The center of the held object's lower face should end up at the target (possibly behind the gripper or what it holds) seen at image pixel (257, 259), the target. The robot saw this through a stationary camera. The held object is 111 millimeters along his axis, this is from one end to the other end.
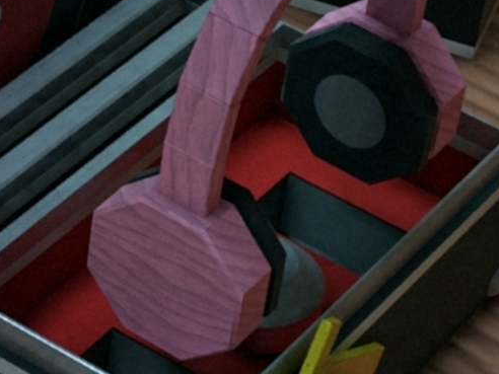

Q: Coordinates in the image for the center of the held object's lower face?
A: (272, 234)
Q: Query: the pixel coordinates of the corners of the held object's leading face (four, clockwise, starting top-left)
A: (117, 326), (347, 117), (412, 151), (186, 366)
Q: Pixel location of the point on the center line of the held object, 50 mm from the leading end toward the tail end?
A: (298, 87)
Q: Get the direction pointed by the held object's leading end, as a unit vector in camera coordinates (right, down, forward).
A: [-0.13, 0.75, 0.65]
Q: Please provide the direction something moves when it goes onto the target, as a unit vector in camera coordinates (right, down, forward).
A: [-0.13, 0.77, 0.63]
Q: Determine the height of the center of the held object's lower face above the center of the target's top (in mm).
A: 9 mm
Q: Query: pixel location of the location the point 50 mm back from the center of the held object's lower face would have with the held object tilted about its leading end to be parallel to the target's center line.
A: (298, 82)
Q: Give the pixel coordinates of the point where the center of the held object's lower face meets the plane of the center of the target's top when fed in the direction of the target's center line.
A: (267, 259)
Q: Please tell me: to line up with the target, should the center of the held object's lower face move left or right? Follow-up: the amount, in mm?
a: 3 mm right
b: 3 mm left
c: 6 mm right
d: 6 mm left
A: b
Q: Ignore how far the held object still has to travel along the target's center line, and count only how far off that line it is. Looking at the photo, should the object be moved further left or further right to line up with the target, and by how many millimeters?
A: Further left, 3 mm
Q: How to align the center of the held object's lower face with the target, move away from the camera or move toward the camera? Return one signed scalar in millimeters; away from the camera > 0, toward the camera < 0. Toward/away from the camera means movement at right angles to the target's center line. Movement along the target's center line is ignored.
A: -1
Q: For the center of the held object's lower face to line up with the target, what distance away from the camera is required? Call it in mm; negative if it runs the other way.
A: -1
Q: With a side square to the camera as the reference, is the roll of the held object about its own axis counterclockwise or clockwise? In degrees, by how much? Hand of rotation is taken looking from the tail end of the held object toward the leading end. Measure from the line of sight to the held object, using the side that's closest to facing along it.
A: Clockwise, 26.7°
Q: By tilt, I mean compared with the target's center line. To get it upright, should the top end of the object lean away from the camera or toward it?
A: away
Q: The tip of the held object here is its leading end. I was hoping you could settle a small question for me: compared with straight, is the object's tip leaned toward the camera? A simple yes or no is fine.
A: No
